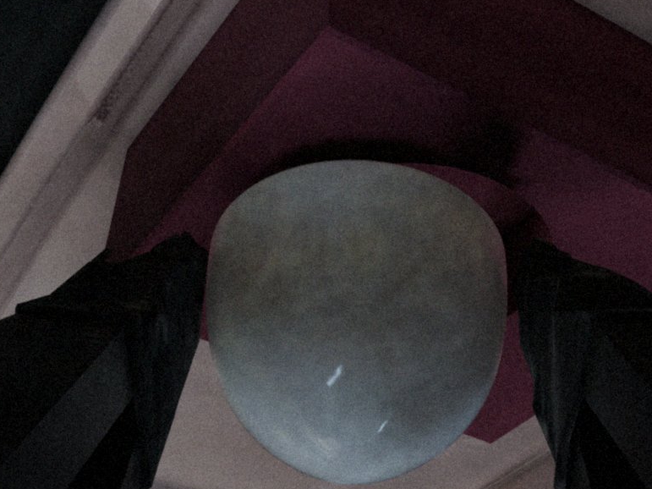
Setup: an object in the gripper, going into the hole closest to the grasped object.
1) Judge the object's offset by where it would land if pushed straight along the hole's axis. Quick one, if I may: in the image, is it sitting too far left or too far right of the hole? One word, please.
left
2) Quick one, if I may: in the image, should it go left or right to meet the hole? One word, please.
right
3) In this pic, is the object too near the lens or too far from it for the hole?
Too near
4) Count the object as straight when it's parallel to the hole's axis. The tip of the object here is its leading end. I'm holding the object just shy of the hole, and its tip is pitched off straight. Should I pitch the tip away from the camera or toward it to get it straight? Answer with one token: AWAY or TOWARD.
TOWARD
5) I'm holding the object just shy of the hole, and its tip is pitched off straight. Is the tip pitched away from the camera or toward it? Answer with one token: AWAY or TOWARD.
AWAY
